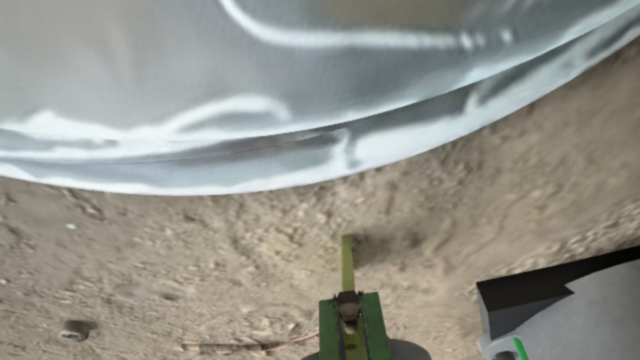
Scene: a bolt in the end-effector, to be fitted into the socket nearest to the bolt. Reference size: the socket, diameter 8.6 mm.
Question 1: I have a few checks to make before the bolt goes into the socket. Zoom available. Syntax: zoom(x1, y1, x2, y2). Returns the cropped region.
zoom(300, 260, 400, 360)
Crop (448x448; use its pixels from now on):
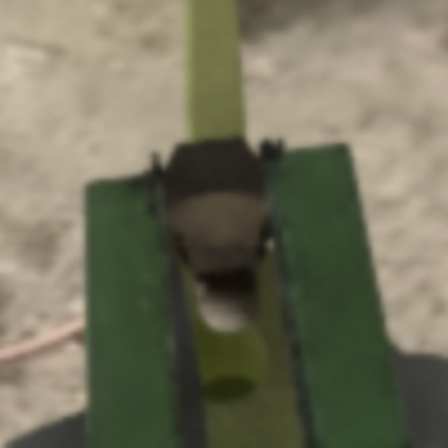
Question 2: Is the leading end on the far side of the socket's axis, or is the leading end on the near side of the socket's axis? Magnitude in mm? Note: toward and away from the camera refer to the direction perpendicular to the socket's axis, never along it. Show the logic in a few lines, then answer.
Leading end at (228, 302), socket at (221, 356)
Gap along the axis ≈ 2.5 mm
Pushed straight in, it lands at (230, 313)
Its miss has a component of 42.0 px to the far side
Scale that way ≈ 10.3 px/mm
Offset = 42.0 / 10.3 = 4.1 mm
Final answer: 4.1 mm to the far side
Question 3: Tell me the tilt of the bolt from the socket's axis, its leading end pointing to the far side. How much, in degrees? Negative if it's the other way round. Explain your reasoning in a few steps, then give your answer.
Leading end at (228, 302)
20 mm back along its center line: (218, 215)
If it were straight, that would be at (215, 203)
The difference has a component of 12.5 px to the near side
At about 10.71 px/mm, that's 12.5 / 10.71 = 1.2 mm
Its tail end leans asin(1.2 / 20) = 3° that way, so its leading end points to the far side
Final answer: +3
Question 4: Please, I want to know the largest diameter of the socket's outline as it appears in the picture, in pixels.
90
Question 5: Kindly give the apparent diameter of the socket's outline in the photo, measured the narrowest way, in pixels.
89
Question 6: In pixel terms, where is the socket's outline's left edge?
(177, 362)
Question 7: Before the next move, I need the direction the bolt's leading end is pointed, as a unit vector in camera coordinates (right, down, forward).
[0.10, 0.66, 0.74]
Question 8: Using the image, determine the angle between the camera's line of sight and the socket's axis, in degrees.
23
